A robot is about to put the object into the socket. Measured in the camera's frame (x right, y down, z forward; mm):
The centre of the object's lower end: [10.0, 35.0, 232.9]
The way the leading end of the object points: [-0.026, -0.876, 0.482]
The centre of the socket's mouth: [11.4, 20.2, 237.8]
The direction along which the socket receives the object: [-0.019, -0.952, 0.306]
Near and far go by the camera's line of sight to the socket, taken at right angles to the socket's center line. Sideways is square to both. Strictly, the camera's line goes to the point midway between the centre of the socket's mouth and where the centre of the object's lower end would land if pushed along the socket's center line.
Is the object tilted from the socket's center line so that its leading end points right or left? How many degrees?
Left, 1°
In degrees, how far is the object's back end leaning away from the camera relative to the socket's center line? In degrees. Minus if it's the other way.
-11
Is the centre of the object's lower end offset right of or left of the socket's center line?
Left
